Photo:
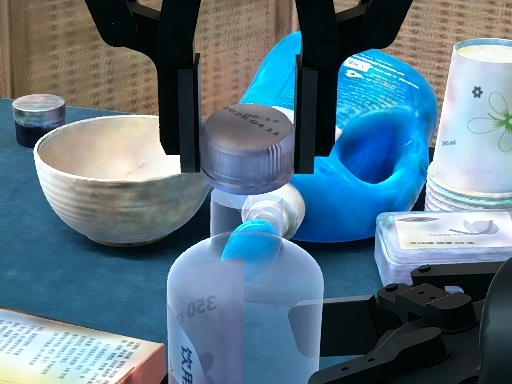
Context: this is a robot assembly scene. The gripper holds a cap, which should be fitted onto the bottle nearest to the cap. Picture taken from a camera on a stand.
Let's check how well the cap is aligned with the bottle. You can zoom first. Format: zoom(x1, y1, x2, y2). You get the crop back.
zoom(180, 70, 330, 220)
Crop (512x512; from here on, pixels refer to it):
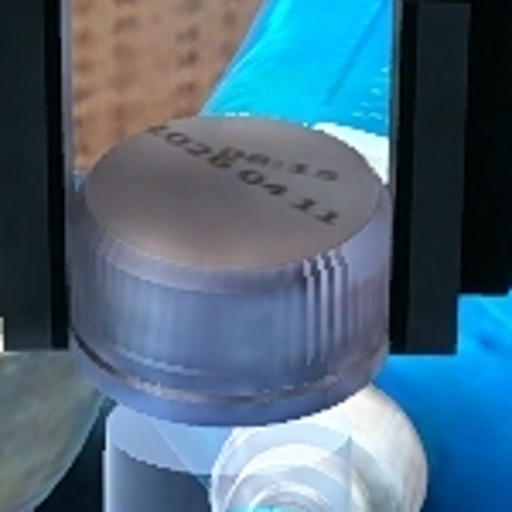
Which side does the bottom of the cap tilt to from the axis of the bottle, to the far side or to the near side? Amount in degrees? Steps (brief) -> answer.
Bottom at [230, 336]
10 mm back along its center line: [230, 254]
If it were straight, that would be at [231, 245]
The difference has a component of 7.1 px to the near side
At about 3.56 px/mm, that's 7.1 / 3.56 = 2.0 mm
Its top leans asin(2.0 / 10) = 12° that way, so its bottom points to the far side
=> Far side, 12°
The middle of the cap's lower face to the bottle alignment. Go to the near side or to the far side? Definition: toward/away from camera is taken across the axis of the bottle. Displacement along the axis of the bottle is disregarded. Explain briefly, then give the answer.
Bottom at [230, 336], bottle at [228, 425]
Gap along the axis ≈ 7.7 mm
Pushed straight on, it lands at [230, 406]
Its miss has a component of 19.1 px to the far side
Scale that way ≈ 3.87 px/mm
Offset = 19.1 / 3.87 = 4.9 mm
=> Near side
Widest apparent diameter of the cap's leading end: 321 px
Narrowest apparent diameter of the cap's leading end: 178 px
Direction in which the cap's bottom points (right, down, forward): [0.00, 0.82, 0.57]
